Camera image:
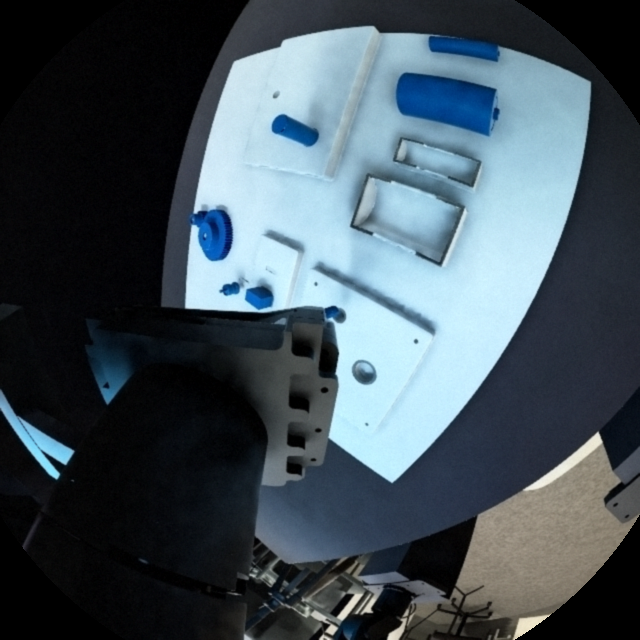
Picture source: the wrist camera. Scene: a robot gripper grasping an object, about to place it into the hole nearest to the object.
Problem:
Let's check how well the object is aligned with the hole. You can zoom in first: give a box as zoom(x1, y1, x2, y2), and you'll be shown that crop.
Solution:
zoom(270, 260, 370, 360)
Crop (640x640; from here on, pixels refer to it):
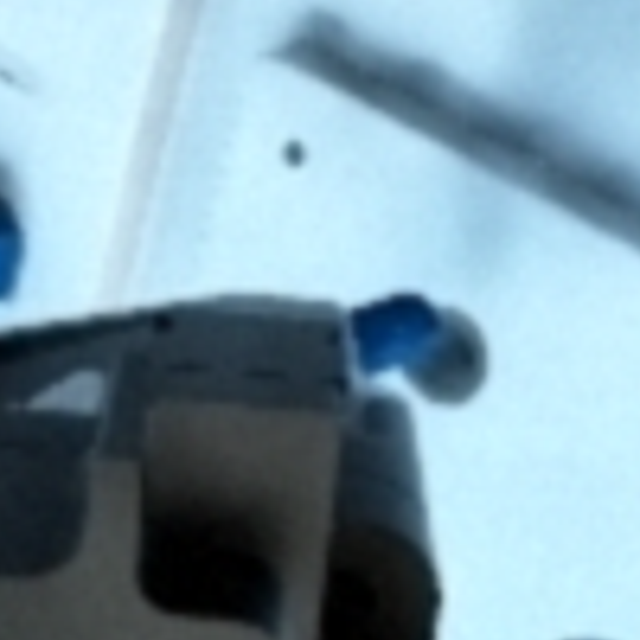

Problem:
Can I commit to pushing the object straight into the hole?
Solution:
Not yet. Tilt the object's tail end 7.1° toward the camera, pivoting on its leading end. Move the object 5 mm down in the image and 5 mm away from the camera. Then push it straight in.

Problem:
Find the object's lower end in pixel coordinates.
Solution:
x=413, y=324

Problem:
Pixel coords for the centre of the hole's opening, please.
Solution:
x=442, y=355

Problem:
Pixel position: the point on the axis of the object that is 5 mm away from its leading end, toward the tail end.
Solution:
x=385, y=334

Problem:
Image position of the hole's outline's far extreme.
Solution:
x=415, y=366

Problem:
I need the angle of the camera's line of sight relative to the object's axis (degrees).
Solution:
42.3°

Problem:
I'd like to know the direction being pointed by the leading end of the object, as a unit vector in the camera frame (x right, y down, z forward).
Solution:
[0.67, -0.25, 0.69]

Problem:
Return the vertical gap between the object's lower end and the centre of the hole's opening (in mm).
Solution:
11 mm

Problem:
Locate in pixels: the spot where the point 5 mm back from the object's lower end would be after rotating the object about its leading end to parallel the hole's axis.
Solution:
x=389, y=334

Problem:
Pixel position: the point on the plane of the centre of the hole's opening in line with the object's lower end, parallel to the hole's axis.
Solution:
x=462, y=305
